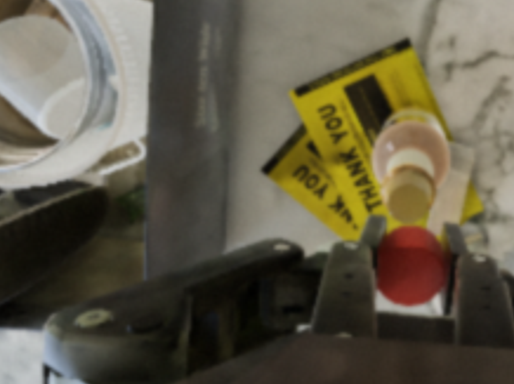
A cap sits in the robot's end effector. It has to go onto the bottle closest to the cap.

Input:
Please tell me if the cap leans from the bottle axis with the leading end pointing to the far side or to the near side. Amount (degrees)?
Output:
8° to the near side

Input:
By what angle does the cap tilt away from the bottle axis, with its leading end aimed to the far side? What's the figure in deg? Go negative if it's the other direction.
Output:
-8

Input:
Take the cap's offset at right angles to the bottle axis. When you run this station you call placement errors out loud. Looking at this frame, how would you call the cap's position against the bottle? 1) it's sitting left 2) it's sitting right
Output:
2

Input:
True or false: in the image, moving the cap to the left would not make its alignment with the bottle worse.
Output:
True

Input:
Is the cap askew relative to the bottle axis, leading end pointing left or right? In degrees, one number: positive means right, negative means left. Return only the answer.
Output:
0

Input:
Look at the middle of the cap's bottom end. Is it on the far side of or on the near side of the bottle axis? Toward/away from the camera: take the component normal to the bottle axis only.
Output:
far side

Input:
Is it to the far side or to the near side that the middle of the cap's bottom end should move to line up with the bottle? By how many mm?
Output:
7.1 mm to the near side
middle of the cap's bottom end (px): (410, 253)
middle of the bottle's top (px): (407, 204)
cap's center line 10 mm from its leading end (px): (409, 269)
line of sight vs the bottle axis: 18°

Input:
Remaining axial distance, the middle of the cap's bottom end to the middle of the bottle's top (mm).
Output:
Hard to tell at this size: roughly 27 to 48 mm. A closer look would help.
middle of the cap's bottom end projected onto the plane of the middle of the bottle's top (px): (411, 219)
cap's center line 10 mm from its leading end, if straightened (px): (410, 266)
